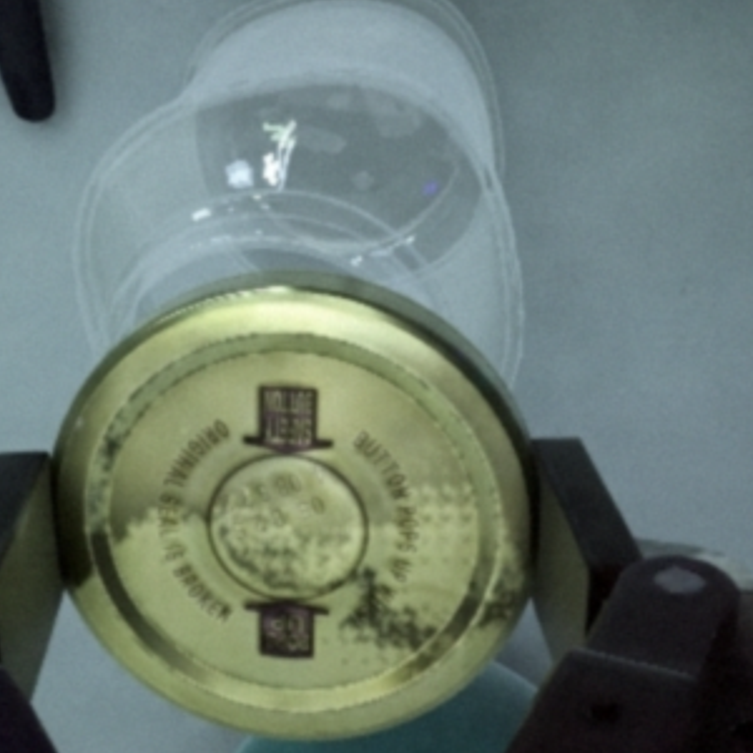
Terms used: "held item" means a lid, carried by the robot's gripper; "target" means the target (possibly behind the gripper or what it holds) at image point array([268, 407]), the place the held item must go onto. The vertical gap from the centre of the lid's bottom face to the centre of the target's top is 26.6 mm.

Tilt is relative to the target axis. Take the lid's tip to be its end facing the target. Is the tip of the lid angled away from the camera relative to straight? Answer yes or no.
yes

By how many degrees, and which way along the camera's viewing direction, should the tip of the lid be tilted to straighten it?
8° toward the camera

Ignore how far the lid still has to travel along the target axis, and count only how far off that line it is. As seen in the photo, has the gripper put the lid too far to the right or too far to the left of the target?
It has put it too far to the right.

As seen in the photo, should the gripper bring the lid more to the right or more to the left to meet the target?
It should bring it more to the left.

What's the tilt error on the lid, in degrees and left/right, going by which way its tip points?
2° right
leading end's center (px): (297, 502)
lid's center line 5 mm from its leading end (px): (293, 517)
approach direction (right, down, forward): [0.10, -0.47, 0.88]
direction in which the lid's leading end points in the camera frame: [0.11, -0.34, 0.93]
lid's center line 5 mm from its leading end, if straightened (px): (293, 522)
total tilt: 8 deg
